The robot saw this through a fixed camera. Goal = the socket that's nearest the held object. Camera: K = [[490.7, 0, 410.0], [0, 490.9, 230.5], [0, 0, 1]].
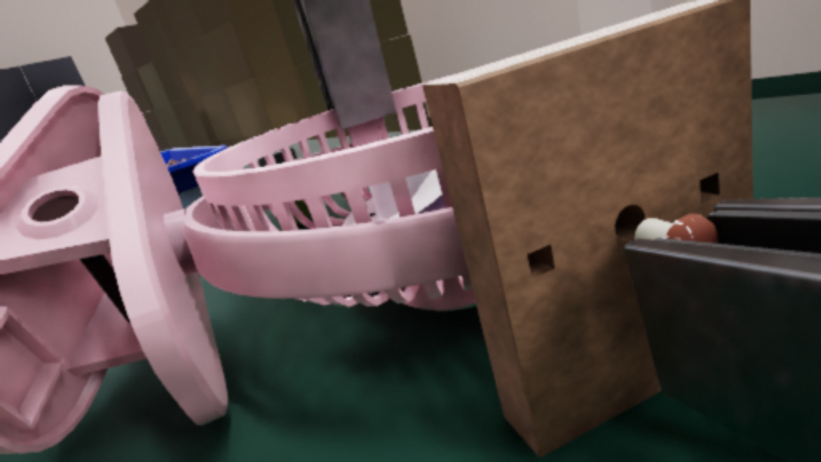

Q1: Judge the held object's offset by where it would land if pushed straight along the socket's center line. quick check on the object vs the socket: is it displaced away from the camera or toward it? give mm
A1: away from the camera, 1.1 mm
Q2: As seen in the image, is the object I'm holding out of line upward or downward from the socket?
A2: downward
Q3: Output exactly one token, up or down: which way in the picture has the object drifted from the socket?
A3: down
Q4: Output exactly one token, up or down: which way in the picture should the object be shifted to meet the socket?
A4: up
